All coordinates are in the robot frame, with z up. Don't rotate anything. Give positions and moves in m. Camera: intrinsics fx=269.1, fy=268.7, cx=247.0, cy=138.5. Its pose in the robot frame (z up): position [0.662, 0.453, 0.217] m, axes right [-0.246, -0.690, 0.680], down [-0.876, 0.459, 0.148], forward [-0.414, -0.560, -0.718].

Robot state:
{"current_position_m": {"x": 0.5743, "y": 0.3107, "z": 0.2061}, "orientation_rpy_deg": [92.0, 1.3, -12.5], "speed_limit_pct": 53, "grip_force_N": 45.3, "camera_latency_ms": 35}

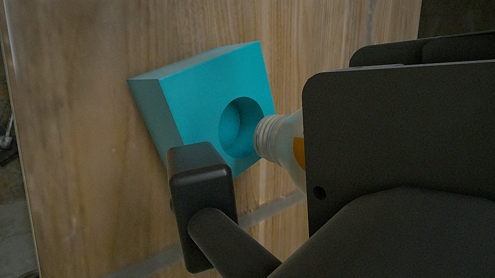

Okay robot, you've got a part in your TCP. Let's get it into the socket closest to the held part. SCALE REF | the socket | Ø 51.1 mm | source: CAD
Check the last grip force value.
45.3 N
